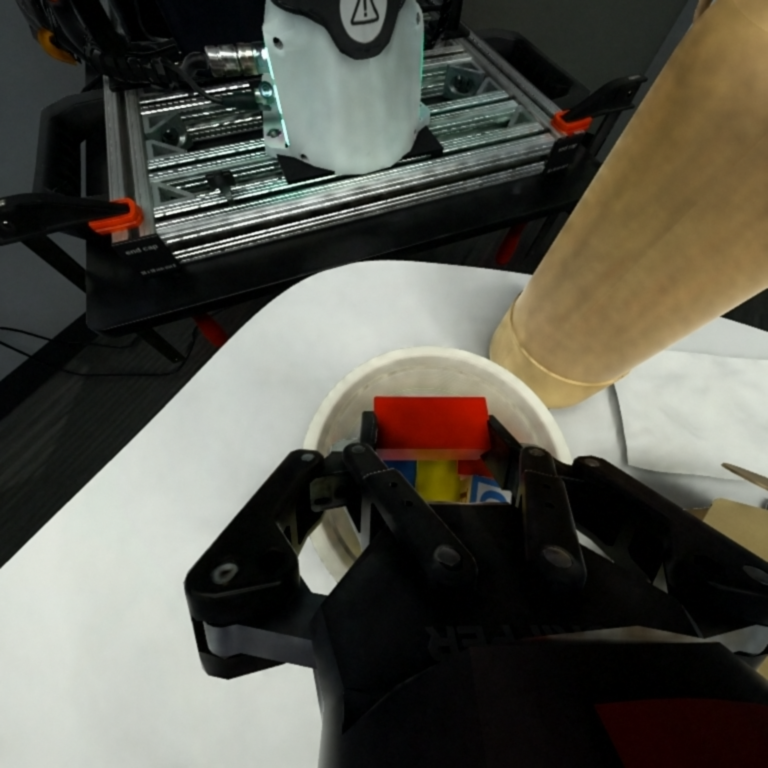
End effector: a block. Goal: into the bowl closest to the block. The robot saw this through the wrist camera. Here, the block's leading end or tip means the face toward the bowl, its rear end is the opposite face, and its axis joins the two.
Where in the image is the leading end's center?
(424, 436)
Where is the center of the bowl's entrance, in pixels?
(438, 463)
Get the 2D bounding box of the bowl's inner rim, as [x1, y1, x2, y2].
[313, 356, 563, 614]
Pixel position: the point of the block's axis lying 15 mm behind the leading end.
(428, 428)
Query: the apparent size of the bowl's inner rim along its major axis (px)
264
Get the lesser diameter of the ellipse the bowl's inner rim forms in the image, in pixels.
242
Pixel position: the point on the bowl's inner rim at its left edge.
(314, 463)
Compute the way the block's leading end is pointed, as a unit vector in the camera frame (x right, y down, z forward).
[-0.04, 0.44, 0.90]
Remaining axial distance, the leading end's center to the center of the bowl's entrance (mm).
Hard to tell when looking along the axis: about 0 to 16 mm. A look from the side would help.
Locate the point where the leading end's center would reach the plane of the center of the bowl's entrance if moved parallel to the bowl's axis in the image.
(423, 436)
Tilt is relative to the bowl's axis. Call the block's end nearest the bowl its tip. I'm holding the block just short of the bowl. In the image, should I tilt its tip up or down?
Up
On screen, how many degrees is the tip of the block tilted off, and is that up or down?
2°, down
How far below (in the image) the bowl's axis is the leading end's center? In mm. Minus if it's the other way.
-15
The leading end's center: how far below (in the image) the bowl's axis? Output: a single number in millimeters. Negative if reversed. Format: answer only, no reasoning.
-15
